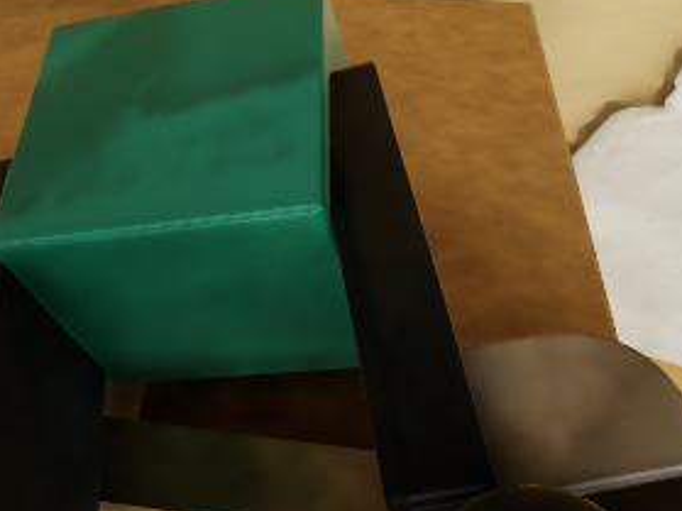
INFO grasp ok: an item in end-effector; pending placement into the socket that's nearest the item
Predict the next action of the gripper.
Swing the item's tail end 16 deg right and 13 deg away from the camera, pivoting on its leading end. Roll it 3 deg clockwise, as seen from its tail end. Move the item 0.8 mm right and 2.9 mm towards the camera. Then slide it straight in.

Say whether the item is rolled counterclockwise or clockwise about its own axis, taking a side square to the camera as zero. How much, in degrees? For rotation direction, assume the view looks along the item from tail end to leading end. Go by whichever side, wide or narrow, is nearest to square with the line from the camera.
Clockwise, 28 deg

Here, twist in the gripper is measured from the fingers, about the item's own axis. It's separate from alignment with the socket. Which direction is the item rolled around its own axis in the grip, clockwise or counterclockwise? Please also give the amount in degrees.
Clockwise, 8 deg

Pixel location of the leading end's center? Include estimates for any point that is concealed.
(250, 260)

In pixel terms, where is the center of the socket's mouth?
(259, 324)

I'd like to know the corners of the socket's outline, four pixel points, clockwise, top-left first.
(159, 227), (395, 249), (392, 453), (94, 414)

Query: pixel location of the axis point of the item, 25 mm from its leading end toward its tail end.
(172, 117)

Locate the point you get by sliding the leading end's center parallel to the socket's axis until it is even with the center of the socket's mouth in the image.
(251, 304)

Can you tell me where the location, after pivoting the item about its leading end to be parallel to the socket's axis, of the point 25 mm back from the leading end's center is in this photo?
(245, 70)
